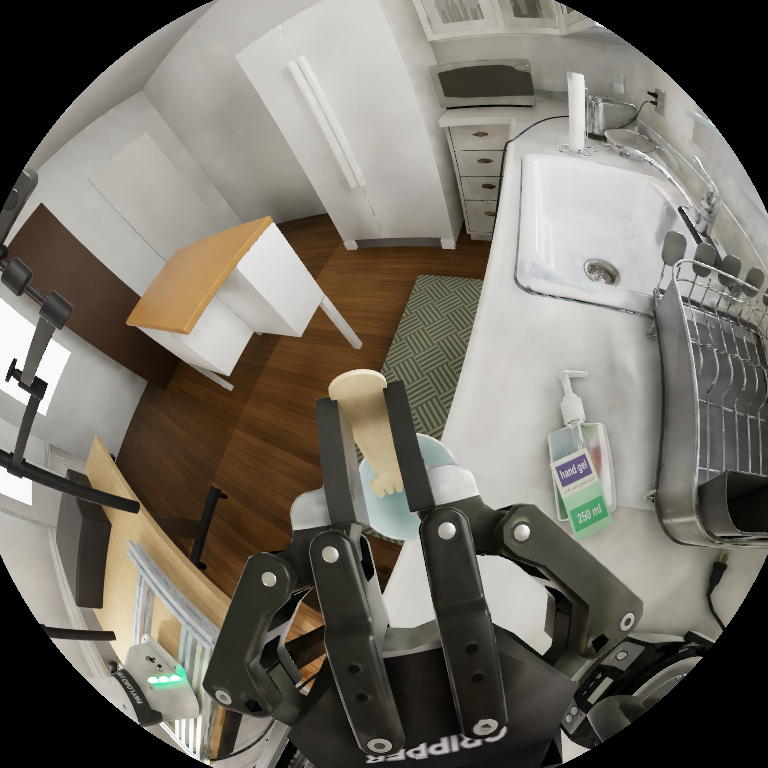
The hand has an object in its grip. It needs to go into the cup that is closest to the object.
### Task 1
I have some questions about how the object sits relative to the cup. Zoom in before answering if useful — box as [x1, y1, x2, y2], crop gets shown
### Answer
[250, 350, 490, 590]
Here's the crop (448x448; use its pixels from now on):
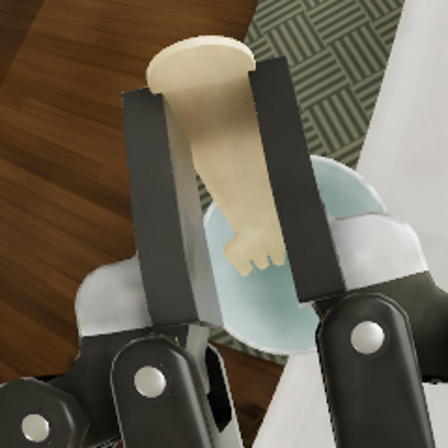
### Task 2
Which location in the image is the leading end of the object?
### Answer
(271, 266)
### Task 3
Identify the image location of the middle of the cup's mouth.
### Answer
(290, 252)
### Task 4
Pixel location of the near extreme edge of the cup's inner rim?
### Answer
(383, 287)
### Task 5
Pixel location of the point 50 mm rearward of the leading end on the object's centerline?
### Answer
(261, 238)
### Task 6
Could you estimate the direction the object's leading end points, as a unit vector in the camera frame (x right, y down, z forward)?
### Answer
[0.11, 0.54, 0.84]
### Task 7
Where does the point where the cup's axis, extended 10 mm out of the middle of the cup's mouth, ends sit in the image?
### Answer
(283, 249)
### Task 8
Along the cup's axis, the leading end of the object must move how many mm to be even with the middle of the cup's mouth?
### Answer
Hard to tell at this size: probably 0 to 17 mm. A closer look would settle it.
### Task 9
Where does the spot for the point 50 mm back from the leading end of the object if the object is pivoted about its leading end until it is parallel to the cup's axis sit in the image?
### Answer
(229, 251)
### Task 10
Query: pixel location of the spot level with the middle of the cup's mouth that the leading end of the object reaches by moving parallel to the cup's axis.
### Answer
(275, 267)
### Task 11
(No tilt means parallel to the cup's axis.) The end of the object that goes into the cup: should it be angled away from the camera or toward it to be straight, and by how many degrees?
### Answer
Toward the camera, 9°
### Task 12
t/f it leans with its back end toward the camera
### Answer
true
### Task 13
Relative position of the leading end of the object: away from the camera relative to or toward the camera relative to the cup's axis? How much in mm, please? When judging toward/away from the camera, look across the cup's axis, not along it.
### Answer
Away, 3.5 mm
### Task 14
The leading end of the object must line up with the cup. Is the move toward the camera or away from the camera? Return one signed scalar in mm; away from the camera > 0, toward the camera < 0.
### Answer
-3.5
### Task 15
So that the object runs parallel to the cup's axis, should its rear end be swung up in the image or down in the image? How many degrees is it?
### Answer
Down, 10°
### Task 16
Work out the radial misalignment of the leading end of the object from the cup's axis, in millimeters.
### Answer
9.2 mm
